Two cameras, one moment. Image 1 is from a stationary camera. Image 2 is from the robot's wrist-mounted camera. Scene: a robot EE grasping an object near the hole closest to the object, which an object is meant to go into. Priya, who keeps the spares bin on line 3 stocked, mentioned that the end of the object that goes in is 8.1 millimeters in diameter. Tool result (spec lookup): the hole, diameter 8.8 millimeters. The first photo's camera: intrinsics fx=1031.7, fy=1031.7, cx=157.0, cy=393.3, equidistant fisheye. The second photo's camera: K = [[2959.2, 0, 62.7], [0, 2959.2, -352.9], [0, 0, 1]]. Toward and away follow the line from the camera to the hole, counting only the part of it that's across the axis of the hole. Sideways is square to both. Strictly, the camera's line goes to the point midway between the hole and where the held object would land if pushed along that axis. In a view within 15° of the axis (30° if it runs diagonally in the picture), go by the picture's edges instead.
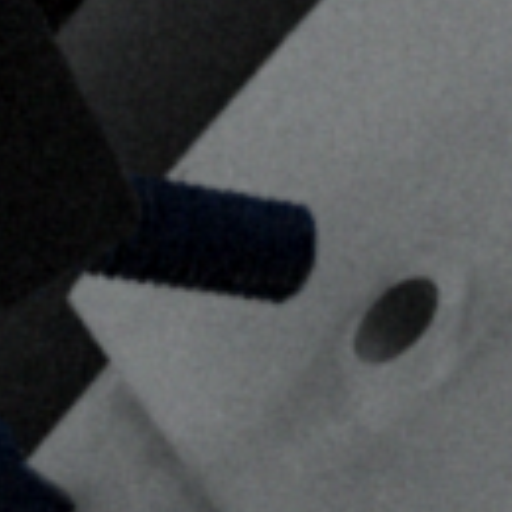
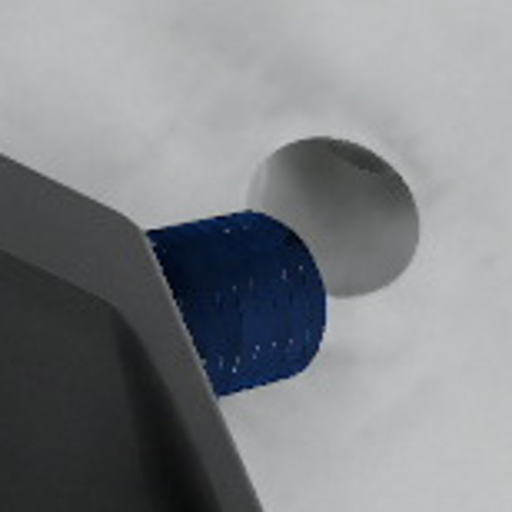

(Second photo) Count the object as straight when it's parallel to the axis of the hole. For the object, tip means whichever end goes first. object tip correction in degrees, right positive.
-29
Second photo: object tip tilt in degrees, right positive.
29
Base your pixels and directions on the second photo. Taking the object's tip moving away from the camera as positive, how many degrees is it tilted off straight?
7°
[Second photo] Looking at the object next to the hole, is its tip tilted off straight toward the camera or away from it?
Its tip is tilted off away from the camera.
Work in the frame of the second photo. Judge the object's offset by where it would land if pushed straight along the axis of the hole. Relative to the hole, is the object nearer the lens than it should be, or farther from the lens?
Nearer
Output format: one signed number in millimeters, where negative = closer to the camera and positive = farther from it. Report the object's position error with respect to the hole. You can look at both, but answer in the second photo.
-1
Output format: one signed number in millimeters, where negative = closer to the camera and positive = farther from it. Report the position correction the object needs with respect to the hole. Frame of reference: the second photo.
1
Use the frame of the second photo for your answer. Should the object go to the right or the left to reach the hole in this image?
The right
